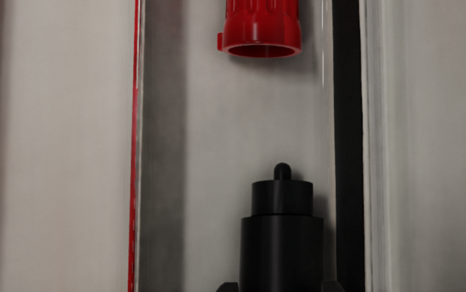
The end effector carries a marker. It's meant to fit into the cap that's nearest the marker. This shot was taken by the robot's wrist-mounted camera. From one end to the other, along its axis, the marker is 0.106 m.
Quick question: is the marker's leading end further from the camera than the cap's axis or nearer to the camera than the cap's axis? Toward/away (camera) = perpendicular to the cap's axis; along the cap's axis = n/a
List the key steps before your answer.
Leading end at (282, 162), cap at (261, 51)
Gap along the axis ≈ 24.9 mm
Pushed straight in, it lands at (283, 53)
Its miss has a component of 1.7 px further from the camera
Scale that way ≈ 0.82 px/mm
Offset = 1.7 / 0.82 = 2.1 mm
Final answer: further
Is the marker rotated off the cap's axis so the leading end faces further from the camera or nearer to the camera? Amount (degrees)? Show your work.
If it were straight, the marker would be seen about 91° from end-on
It's seen about 79° from end-on
Its tail end leans 91 - 79 = 12° nearer to the camera, so its leading end points further from the camera
Final answer: 12 degrees further
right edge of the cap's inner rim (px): (295, 51)
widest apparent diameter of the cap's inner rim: 67 px
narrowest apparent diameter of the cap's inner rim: 12 px
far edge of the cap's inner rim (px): (262, 57)
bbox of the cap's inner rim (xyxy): [227, 44, 294, 57]
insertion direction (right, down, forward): [0.00, -0.99, 0.11]
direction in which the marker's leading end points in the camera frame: [-0.01, -0.95, 0.31]
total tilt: 12 degrees
